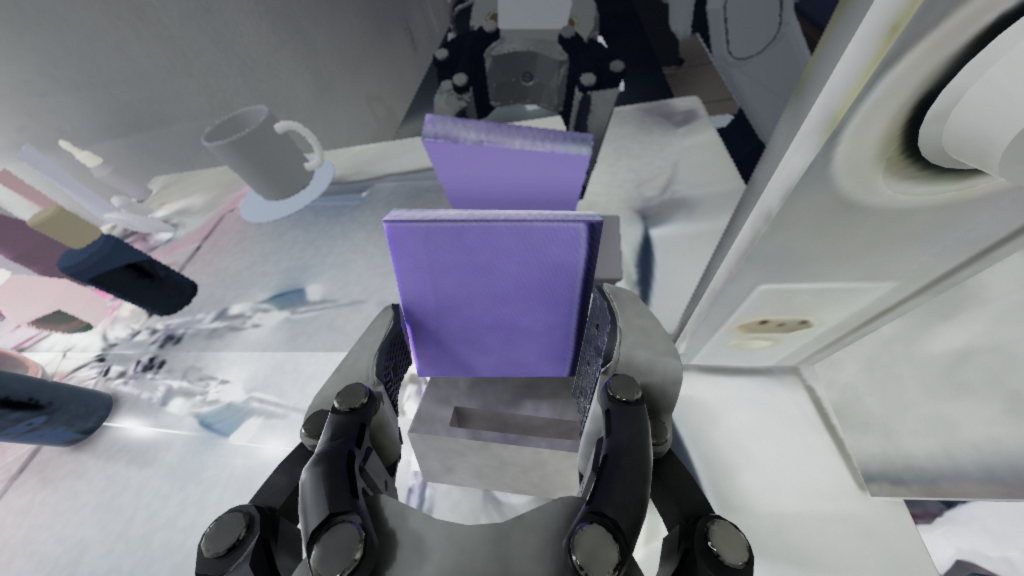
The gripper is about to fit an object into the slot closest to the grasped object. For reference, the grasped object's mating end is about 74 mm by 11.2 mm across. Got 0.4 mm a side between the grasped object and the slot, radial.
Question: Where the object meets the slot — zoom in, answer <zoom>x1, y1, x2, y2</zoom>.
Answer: <zoom>310, 140, 670, 500</zoom>
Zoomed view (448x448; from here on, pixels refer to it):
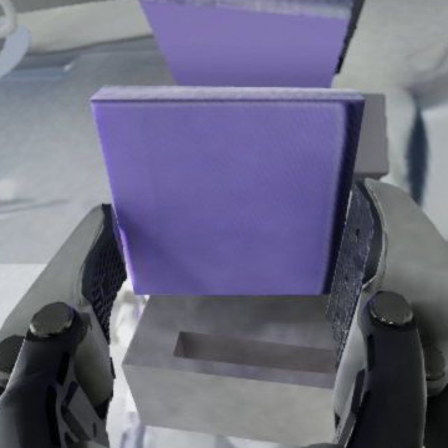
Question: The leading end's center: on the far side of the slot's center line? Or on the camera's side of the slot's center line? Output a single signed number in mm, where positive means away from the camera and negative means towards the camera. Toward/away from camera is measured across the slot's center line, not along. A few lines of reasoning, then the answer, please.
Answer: Leading end at (234, 286), slot at (263, 353)
Gap along the axis ≈ 34.1 mm
Pushed straight in, it lands at (236, 337)
Its miss has a component of 15.8 px away from the camera
Scale that way ≈ 2.15 px/mm
Offset = 15.8 / 2.15 = 7.3 mm
Answer: 7.3
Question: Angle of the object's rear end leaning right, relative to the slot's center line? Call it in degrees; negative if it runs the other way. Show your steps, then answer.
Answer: Leading end at (234, 286)
50 mm back along its center line: (231, 178)
If it were straight, that would be at (229, 179)
The difference has a component of 1.8 px right
At about 3.24 px/mm, that's 1.8 / 3.24 = 0.6 mm
Its rear end leans asin(0.6 / 50) = 1° that way, so its leading end points left
Answer: 1
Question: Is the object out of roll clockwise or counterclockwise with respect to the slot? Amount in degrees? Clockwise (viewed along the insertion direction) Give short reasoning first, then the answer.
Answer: Across its leading end, its midline runs from (137, 285) to (330, 286)
Matched to the slot, that would run from (140, 276) to (331, 296)
So it's rolled about 7° counterclockwise
Answer: Counterclockwise, 7 degrees
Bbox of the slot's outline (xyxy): [175, 331, 354, 375]
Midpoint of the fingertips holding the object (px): (232, 206)
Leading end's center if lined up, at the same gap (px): (264, 301)
